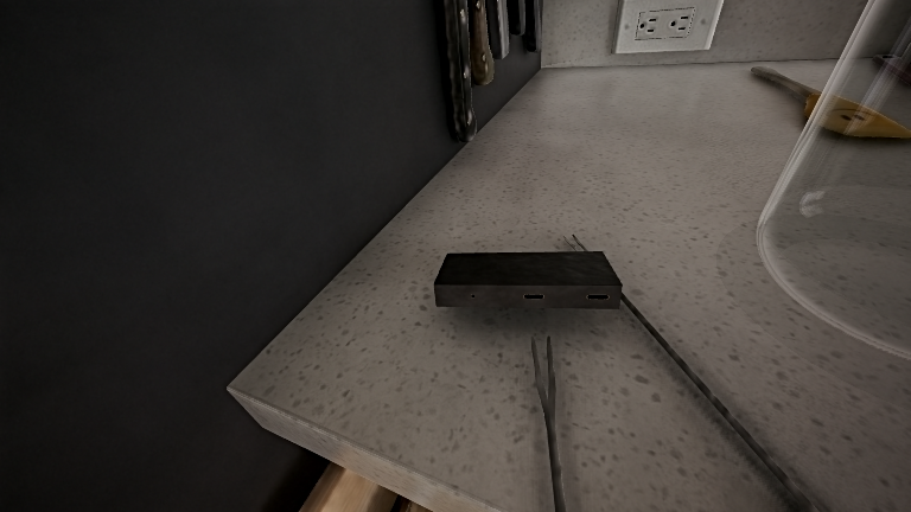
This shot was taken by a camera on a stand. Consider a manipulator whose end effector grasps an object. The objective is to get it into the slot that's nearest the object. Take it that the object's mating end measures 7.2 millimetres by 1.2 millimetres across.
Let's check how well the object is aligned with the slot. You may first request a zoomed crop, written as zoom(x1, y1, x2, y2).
zoom(460, 270, 610, 420)
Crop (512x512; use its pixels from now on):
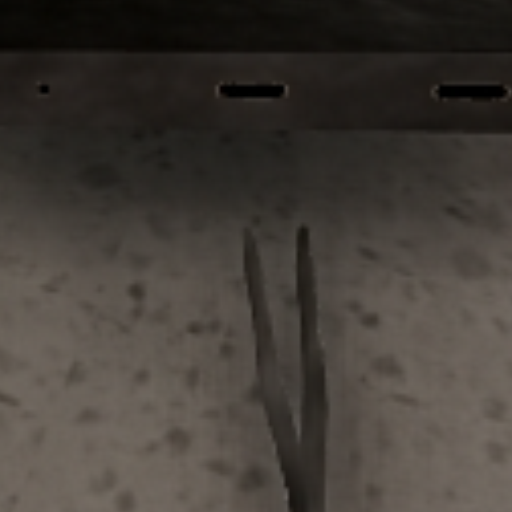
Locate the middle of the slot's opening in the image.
(251, 90)
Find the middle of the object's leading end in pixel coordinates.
(274, 228)
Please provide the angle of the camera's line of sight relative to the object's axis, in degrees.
46
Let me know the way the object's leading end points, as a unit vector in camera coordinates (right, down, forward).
[0.12, -0.55, 0.83]
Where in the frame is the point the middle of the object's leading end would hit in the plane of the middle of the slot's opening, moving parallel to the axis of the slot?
(264, 137)
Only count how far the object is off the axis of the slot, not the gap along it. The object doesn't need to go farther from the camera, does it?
No, it doesn't.
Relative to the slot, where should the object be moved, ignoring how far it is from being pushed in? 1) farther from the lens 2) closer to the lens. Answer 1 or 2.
2
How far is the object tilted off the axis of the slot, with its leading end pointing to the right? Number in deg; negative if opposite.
0
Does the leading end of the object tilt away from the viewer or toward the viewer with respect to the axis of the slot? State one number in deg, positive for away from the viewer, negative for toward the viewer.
-10
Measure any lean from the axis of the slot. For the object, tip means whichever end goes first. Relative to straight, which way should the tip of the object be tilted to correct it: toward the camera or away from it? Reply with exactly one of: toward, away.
away
